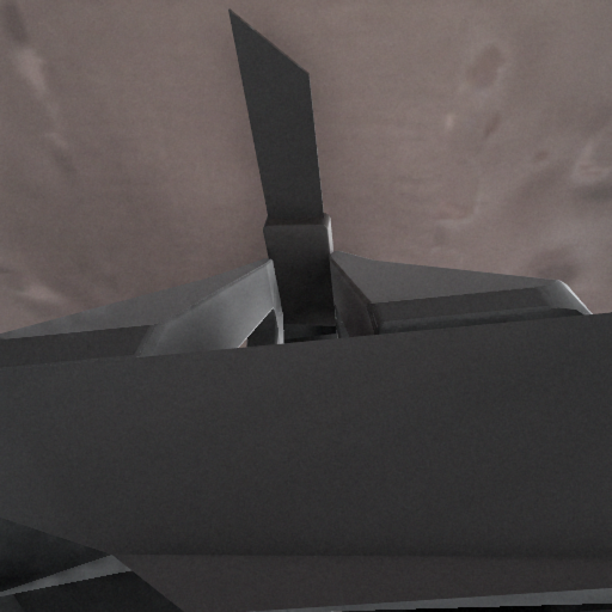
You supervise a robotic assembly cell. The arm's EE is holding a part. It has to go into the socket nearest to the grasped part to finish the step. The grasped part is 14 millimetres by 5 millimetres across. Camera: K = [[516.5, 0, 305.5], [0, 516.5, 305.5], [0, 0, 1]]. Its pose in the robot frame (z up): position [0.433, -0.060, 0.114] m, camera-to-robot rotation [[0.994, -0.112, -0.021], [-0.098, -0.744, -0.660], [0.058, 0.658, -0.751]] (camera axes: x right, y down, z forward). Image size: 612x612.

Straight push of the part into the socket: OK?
Not yet. Turn the part 11° counterclockwise, as seen from its back end. Then guide it straight in.
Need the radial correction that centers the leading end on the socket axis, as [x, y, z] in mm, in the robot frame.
[0.2, 0.0, -0.6]
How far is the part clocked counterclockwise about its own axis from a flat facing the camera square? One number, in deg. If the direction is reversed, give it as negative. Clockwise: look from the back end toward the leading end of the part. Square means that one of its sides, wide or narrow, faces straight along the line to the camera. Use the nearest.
-13
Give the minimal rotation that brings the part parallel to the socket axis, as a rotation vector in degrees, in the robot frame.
[-1, 0, -1]
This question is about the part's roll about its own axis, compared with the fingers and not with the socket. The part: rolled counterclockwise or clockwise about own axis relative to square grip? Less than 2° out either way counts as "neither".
clockwise
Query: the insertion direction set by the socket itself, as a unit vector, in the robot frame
[0.00, -1.00, 0.00]
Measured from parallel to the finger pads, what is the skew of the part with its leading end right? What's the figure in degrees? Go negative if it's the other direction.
0
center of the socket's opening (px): (311, 321)
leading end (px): (310, 319)
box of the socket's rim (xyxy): [273, 303, 352, 340]
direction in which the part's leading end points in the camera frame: [0.11, 0.73, 0.67]
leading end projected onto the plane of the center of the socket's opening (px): (311, 323)
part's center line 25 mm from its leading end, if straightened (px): (300, 236)
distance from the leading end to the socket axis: 0.6 mm
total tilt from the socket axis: 1°
